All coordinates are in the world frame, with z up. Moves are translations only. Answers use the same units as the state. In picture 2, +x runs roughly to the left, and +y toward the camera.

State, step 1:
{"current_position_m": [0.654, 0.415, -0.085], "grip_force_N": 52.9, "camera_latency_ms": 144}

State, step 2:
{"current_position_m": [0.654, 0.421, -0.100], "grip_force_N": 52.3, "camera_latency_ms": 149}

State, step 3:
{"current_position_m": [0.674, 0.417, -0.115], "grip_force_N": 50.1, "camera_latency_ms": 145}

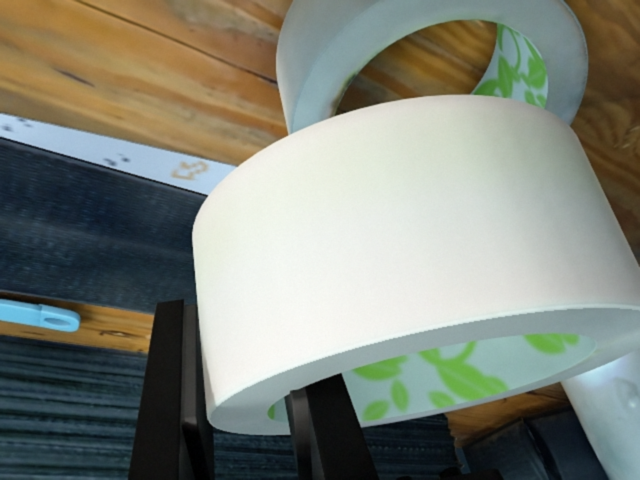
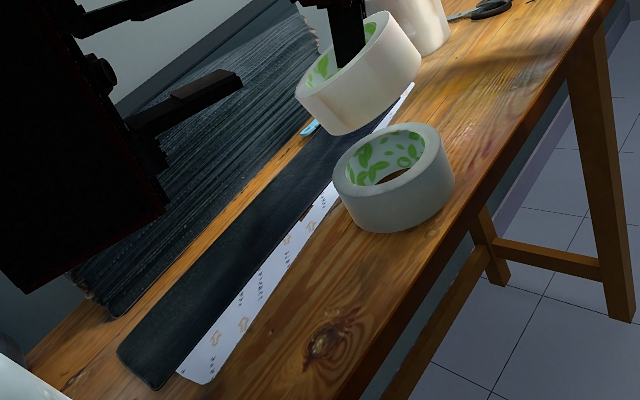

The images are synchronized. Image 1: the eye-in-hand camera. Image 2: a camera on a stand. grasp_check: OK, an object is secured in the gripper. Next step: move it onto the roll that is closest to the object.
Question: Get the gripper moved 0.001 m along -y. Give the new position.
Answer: [0.674, 0.416, -0.115]
